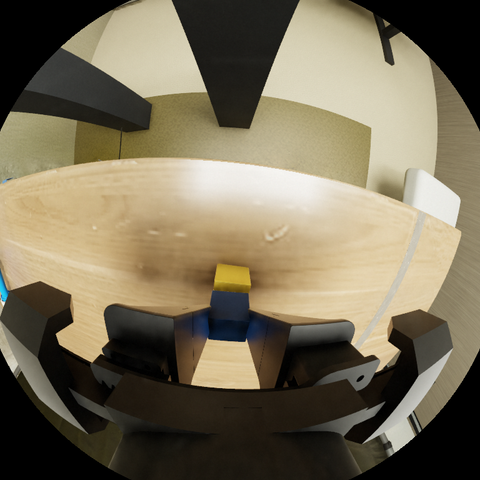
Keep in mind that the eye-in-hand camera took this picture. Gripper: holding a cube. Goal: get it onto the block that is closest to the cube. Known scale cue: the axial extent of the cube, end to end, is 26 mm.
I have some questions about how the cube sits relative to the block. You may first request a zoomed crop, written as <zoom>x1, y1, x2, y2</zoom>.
<zoom>180, 260, 280, 360</zoom>
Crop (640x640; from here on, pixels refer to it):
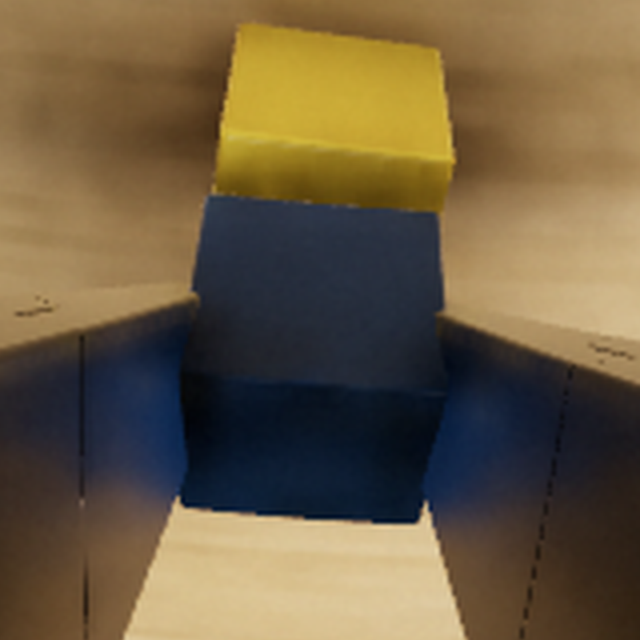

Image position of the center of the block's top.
(322, 238)

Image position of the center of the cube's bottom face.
(315, 277)

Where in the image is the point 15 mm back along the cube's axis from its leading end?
(310, 376)

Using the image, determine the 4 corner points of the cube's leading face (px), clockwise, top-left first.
(205, 189), (440, 208), (413, 352), (202, 335)

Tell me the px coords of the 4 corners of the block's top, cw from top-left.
(219, 131), (457, 160), (415, 331), (200, 306)

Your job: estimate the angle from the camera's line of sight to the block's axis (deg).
39°

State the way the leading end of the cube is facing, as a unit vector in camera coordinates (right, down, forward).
[-0.01, -0.43, 0.90]

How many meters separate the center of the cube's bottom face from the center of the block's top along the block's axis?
0.0076 m

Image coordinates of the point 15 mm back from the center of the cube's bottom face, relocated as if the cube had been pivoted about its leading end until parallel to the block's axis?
(312, 369)

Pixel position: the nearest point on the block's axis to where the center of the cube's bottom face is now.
(321, 279)

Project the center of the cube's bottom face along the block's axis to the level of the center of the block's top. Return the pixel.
(316, 236)

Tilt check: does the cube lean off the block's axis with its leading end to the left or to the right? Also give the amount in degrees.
Right, 1°

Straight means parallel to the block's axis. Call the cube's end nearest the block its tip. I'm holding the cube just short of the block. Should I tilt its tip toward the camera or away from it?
Away from the camera.

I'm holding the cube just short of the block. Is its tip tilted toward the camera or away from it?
Toward the camera.

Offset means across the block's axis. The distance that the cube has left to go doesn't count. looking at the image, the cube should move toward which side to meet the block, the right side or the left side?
the right side

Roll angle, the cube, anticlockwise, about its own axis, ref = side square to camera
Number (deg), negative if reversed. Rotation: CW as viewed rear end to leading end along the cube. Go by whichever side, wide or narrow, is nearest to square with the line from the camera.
-2

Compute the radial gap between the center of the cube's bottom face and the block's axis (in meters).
0.0008 m
